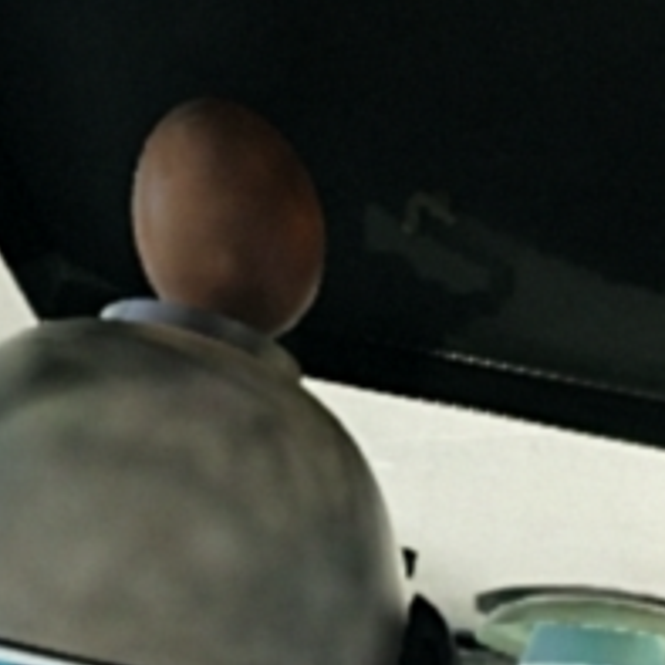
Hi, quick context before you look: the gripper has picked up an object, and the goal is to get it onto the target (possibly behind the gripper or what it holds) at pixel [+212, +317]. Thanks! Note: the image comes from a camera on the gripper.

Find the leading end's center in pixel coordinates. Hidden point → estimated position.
(204, 355)
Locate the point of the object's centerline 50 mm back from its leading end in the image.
(143, 573)
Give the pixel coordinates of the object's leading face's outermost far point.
(195, 386)
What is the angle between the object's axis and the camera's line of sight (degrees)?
69°
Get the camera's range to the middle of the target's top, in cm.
15.3 cm
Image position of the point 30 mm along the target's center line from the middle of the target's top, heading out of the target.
(178, 434)
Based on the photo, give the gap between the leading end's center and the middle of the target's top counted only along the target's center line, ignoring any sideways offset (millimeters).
9.8 mm
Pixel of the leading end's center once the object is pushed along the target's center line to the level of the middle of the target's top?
(215, 318)
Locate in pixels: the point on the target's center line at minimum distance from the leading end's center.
(201, 354)
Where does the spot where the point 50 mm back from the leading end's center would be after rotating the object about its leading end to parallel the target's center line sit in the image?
(143, 569)
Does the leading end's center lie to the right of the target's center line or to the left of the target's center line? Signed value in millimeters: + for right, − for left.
0.6
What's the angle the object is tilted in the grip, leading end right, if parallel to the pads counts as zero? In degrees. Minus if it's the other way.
11
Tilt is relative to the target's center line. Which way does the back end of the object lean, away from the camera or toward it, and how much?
Away from the camera, 9 degrees.
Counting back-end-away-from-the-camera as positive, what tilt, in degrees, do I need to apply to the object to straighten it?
-9 degrees
